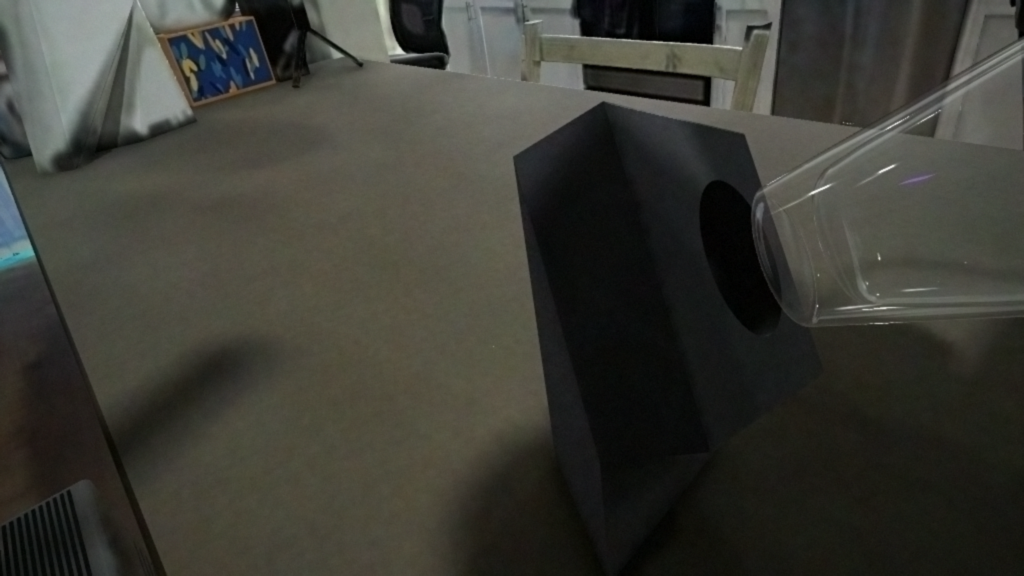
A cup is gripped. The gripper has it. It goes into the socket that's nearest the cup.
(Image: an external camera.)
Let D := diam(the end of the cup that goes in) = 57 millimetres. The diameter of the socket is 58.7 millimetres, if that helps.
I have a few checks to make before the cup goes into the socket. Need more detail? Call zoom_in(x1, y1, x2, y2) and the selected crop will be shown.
zoom_in(534, 0, 1024, 490)
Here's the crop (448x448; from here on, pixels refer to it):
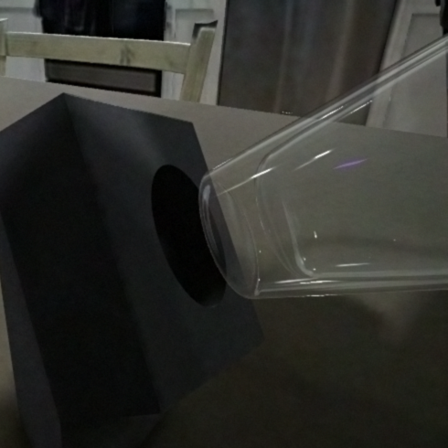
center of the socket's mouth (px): [191, 234]
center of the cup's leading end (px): [229, 233]
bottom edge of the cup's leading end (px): [251, 298]
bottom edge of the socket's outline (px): [216, 305]
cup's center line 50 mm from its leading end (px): [389, 187]
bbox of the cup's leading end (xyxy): [196, 170, 259, 299]
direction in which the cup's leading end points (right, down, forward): [-0.68, 0.26, 0.69]
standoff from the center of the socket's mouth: 13.4 mm
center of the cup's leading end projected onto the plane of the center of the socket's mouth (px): [195, 244]

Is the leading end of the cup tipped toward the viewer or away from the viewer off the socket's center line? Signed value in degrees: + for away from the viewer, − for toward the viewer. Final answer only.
+1
